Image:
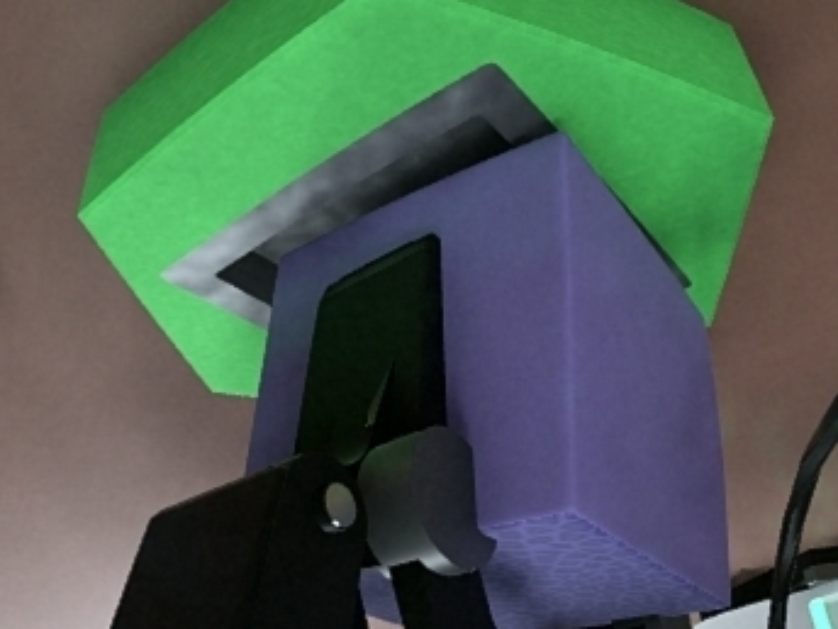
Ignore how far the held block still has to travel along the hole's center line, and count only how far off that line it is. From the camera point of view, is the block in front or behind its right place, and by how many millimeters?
In front, 3.7 mm

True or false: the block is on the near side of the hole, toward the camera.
True

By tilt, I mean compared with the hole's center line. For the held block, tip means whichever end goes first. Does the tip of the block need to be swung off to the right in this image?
No.

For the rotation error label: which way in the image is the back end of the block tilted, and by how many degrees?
Left, 8°

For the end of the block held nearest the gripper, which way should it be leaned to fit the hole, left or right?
right

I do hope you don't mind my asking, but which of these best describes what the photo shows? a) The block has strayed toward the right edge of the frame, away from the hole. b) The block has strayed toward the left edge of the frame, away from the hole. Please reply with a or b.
a

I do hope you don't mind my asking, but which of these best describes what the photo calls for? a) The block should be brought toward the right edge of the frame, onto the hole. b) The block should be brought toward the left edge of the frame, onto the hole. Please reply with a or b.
b

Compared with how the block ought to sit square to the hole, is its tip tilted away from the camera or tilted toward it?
Away from the camera

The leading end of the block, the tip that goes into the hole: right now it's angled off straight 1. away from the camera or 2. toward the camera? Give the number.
1
